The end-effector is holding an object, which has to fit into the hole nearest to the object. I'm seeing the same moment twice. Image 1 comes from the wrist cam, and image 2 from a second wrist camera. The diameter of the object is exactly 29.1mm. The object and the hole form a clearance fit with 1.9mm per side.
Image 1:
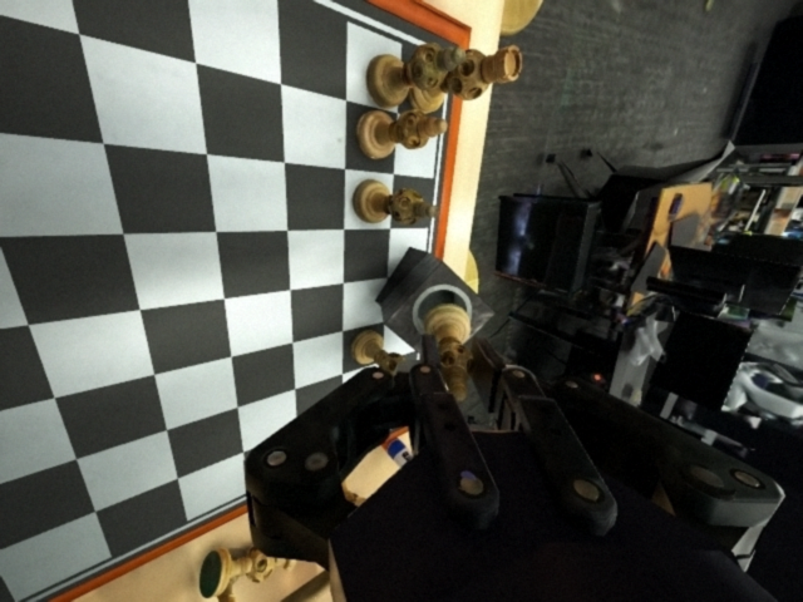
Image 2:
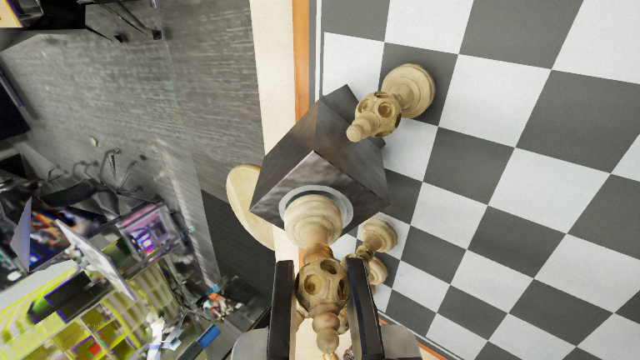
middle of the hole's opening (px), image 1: (442, 313)
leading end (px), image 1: (446, 322)
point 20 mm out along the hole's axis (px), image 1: (450, 323)
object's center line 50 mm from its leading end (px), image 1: (455, 370)
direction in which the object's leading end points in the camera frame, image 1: [0.04, -0.41, 0.91]
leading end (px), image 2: (312, 216)
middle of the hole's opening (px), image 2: (315, 212)
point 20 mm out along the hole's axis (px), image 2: (313, 243)
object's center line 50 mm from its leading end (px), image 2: (321, 300)
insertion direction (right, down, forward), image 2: [0.04, -0.67, 0.74]
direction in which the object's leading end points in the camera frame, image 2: [-0.09, -0.53, 0.84]
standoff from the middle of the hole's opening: 6.2 mm
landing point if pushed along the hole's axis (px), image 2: (313, 207)
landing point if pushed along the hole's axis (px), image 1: (444, 319)
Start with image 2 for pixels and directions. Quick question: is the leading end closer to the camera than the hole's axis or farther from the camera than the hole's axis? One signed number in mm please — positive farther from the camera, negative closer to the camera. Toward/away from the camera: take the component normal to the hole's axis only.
-4.0
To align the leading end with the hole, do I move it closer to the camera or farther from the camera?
farther
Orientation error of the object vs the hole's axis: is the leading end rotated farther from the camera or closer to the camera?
farther
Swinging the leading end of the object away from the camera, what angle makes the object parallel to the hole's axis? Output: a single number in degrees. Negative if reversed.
-10
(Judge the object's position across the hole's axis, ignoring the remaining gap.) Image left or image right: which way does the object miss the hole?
Image left
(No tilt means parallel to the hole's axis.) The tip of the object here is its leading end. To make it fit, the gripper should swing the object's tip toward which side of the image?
Right
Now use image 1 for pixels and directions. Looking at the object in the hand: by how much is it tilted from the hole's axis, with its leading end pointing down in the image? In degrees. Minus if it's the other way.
-9
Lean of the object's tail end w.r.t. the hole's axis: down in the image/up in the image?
down
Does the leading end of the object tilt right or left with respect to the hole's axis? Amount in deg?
right, 8°
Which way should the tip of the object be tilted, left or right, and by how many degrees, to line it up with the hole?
Left, 8 degrees
